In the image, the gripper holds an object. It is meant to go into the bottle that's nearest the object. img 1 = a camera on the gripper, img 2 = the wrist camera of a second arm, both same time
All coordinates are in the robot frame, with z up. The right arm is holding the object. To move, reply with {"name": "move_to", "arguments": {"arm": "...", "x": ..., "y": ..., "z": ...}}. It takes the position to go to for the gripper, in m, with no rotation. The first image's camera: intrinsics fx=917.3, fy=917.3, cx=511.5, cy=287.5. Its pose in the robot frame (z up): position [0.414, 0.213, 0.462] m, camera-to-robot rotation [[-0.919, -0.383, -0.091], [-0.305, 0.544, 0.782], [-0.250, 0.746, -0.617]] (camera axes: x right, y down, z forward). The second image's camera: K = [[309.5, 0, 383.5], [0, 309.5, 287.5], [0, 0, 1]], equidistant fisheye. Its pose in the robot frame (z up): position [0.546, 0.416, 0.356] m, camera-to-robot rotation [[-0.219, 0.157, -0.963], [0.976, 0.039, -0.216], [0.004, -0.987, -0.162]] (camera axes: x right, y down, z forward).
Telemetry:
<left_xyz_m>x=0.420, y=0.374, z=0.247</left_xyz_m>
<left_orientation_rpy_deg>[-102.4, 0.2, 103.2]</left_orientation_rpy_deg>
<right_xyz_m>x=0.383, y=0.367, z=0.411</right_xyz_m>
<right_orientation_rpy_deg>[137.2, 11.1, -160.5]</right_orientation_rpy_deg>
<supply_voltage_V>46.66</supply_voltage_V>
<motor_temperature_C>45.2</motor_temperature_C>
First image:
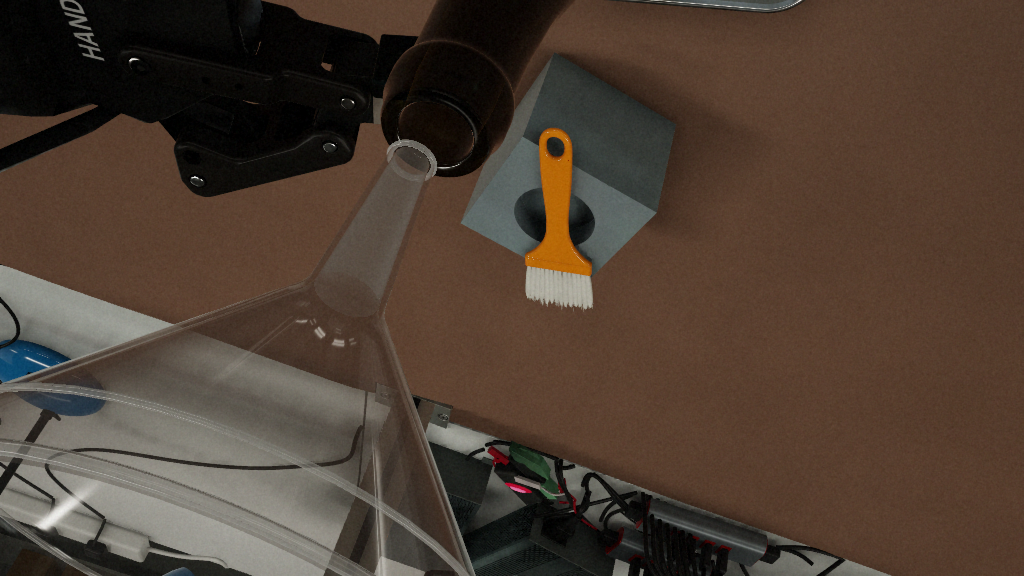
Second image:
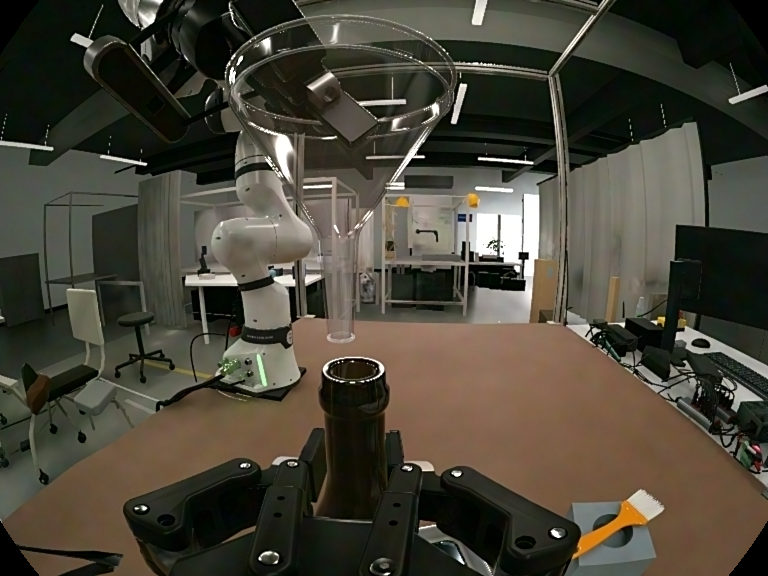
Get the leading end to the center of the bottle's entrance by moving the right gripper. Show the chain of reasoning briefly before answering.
Now at x=0.383, y=0.367, z=0.411
Move by x=-0.002, y=0.005, z=-0.014
x: 0.383 - 0.002 = 0.381
y: 0.367 + 0.005 = 0.372
z: 0.411 - 0.014 = 0.397
Answer: {"name": "move_to", "arguments": {"arm": "right", "x": 0.381, "y": 0.372, "z": 0.397}}
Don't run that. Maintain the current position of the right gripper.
{"name": "move_to", "arguments": {"arm": "right", "x": 0.383, "y": 0.367, "z": 0.411}}
